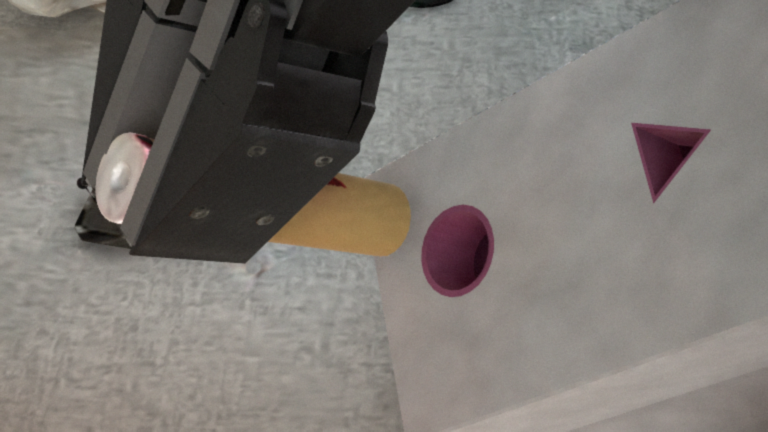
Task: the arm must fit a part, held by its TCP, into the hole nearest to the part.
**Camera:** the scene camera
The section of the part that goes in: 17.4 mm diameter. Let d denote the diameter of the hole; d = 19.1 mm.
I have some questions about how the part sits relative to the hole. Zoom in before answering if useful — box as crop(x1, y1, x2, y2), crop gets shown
crop(320, 130, 590, 400)
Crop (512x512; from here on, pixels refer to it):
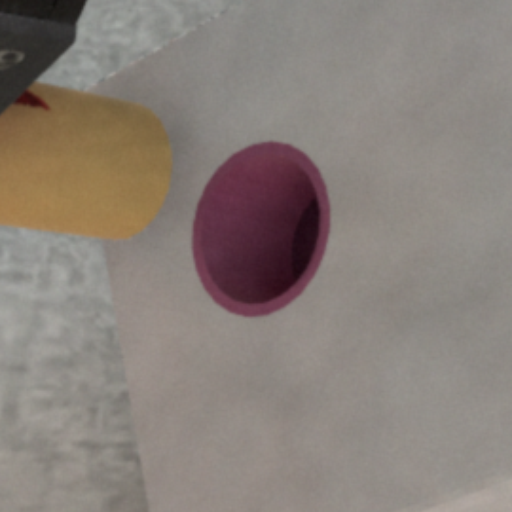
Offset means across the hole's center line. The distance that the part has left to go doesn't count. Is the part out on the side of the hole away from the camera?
Yes
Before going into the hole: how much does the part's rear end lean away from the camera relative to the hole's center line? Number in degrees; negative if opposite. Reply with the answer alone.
1
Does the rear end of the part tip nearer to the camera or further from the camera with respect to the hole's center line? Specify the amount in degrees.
1° further
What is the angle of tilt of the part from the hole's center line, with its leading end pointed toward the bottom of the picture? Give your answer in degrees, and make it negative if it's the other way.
-3
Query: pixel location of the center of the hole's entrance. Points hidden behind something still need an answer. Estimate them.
(259, 228)
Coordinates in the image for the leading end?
(123, 170)
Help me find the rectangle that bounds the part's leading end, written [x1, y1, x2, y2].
[75, 101, 173, 240]
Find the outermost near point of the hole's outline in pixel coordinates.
(317, 242)
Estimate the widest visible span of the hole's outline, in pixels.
153
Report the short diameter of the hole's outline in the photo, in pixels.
115
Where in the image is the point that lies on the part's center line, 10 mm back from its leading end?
(64, 161)
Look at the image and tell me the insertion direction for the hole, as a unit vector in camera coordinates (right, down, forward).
[0.68, 0.17, 0.71]
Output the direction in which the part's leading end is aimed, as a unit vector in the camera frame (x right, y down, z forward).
[0.71, 0.12, 0.69]
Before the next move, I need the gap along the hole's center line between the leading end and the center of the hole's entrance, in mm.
16.0
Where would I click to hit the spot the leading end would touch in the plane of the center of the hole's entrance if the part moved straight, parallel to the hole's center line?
(208, 191)
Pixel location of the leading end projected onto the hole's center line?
(174, 208)
